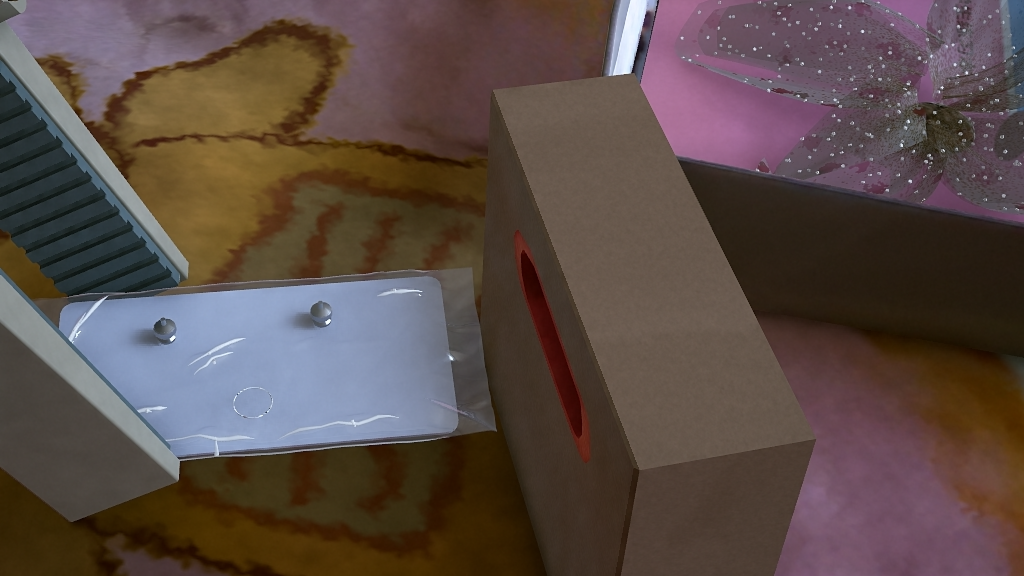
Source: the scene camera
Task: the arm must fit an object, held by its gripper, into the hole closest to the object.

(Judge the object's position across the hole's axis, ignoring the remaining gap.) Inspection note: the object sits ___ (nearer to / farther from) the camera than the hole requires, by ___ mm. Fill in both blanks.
Farther from, 2.7 mm
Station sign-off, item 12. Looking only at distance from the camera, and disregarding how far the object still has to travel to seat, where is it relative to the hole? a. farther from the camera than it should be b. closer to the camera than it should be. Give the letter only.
a
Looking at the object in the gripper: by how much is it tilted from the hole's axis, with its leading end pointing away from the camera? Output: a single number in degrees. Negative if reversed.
-5
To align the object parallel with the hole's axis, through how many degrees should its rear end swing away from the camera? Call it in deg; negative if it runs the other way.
-5
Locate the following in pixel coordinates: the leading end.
(484, 346)
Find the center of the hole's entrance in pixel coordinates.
(549, 338)
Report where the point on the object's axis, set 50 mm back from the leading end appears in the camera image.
(197, 367)
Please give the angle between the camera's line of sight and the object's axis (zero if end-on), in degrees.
85°
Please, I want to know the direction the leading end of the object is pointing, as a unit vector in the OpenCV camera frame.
[0.99, -0.07, 0.11]
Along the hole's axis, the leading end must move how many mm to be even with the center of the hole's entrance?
11.3 mm
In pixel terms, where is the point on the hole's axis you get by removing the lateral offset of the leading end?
(487, 348)
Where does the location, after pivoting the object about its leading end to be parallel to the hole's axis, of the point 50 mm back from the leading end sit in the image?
(197, 390)
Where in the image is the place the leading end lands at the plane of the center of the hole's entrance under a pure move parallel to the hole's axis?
(546, 336)
